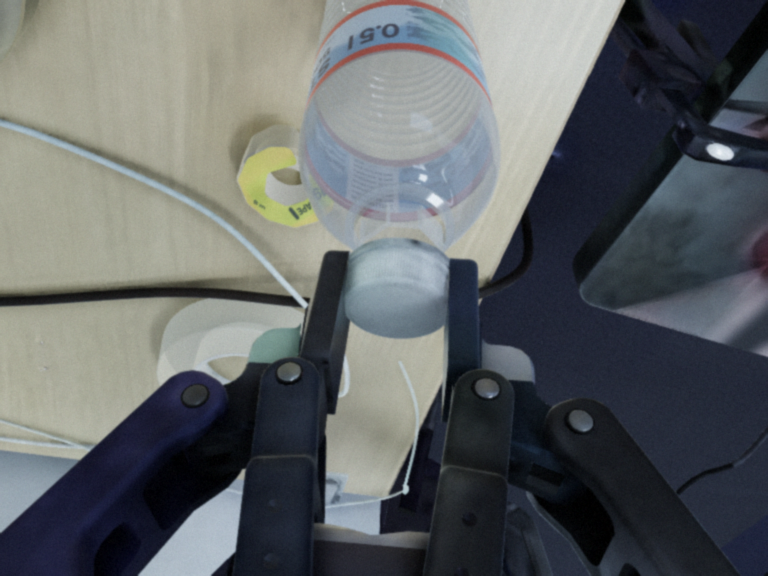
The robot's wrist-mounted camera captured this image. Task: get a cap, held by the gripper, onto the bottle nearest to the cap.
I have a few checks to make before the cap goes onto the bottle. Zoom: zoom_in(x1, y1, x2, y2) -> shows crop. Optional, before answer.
zoom_in(310, 170, 510, 370)
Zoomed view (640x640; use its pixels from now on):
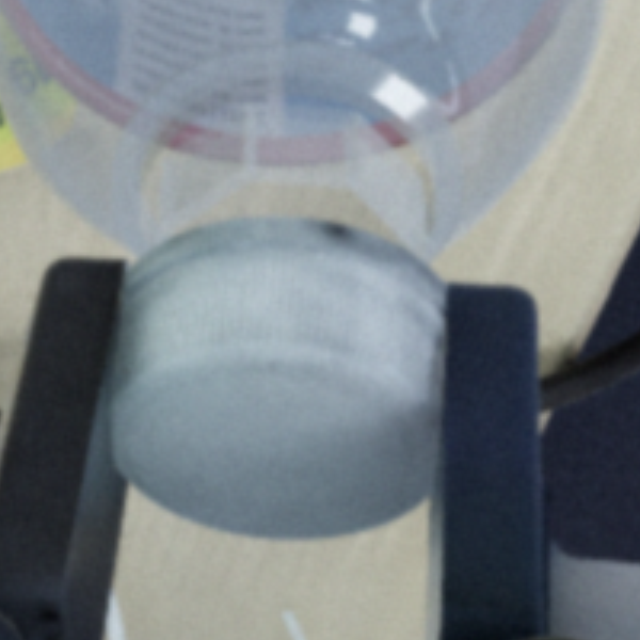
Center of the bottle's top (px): [287, 275]
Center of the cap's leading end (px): [286, 328]
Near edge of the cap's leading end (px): [283, 213]
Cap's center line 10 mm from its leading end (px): [278, 429]
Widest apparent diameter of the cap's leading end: 354 px
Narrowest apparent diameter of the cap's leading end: 213 px
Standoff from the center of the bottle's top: 4.7 mm
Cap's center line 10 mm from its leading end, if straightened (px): [287, 415]
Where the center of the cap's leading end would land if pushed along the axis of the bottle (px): [286, 290]
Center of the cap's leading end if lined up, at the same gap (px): [288, 313]

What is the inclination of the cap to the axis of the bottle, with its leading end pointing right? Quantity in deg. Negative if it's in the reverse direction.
4

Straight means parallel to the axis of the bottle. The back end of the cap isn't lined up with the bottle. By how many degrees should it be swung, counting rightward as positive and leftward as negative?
+4°

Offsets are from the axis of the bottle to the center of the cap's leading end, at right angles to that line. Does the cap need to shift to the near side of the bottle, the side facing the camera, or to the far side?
near

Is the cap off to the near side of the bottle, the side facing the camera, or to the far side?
far

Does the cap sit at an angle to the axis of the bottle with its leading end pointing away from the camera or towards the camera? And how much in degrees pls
Towards, 10°
